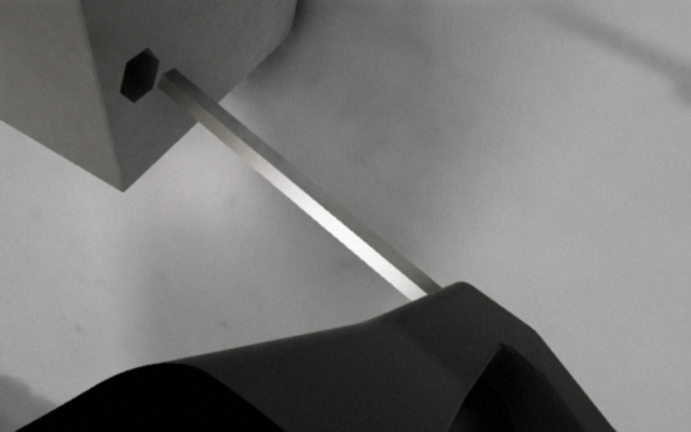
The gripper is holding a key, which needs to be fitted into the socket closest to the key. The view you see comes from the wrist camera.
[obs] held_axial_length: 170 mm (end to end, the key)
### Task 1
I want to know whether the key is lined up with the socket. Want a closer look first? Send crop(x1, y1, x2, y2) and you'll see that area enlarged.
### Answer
crop(60, 0, 310, 250)
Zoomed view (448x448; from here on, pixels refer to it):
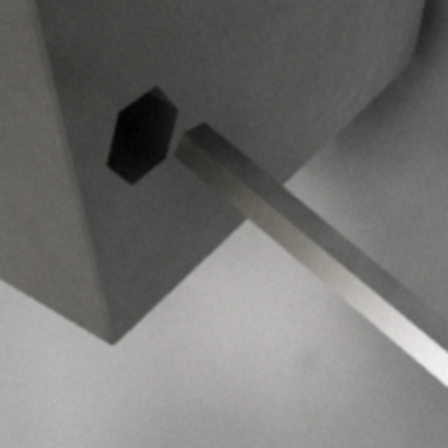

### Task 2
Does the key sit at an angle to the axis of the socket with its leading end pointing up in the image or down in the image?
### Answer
Up

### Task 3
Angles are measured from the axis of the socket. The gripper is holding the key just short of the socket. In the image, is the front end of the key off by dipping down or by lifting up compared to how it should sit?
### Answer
up

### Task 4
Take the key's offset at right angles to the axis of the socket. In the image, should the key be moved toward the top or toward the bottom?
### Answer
Bottom

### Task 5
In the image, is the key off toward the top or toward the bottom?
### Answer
Top

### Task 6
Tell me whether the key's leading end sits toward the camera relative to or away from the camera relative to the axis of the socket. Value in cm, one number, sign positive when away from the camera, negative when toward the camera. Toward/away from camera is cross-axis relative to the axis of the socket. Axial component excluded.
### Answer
-0.2

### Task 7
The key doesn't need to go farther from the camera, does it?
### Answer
Yes, it does.

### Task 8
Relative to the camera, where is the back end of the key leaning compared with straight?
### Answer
Toward the camera

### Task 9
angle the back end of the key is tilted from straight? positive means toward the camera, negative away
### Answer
+10°
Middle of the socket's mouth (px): [143, 136]
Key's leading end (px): [196, 145]
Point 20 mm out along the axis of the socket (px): [315, 237]
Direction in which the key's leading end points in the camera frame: [-0.76, -0.63, 0.18]
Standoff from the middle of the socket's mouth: 0.6 cm
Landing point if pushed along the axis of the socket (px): [143, 114]
